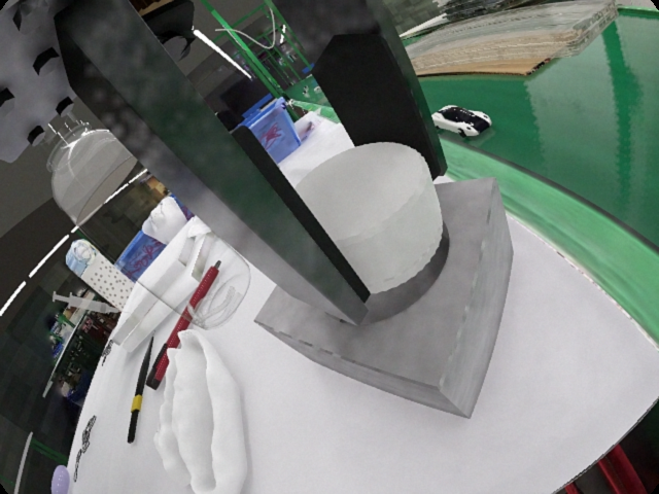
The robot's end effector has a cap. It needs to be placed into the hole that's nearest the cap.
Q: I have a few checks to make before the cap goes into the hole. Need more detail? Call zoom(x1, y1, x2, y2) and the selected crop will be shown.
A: zoom(270, 160, 510, 400)
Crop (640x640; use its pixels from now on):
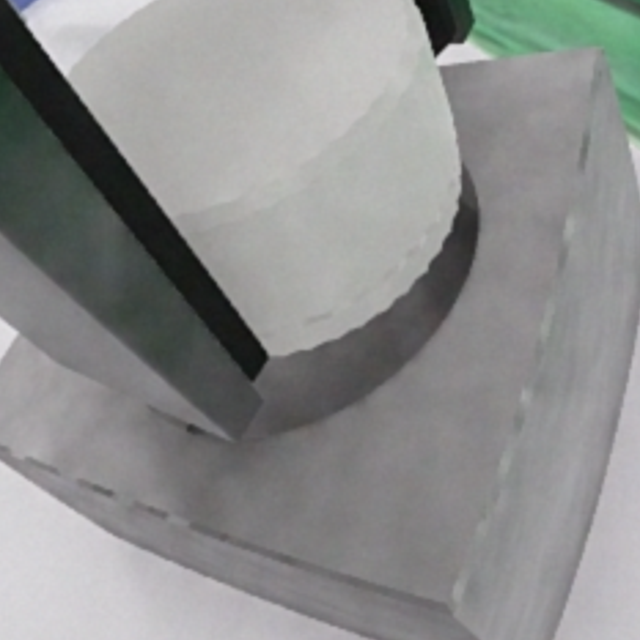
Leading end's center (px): [279, 201]
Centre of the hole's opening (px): [286, 260]
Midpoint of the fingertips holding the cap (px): [277, 173]
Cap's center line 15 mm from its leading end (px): [223, 94]
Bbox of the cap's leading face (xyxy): [117, 81, 462, 362]
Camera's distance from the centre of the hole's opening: 8.0 cm
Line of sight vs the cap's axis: 47°
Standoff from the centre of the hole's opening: 5.4 mm
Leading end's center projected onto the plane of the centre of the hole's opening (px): [303, 235]

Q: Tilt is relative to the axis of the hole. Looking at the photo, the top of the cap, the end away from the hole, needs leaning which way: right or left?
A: left

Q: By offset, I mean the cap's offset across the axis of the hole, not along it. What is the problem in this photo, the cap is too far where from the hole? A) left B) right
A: B

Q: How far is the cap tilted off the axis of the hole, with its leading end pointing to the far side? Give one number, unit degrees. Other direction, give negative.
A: 8

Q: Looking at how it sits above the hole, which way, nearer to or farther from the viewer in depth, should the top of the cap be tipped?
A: Away from the viewer

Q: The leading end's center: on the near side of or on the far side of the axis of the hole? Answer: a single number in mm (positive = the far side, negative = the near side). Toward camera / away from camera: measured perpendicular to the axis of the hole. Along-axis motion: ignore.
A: 1.8

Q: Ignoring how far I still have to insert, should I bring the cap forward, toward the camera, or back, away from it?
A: I should bring it forward.
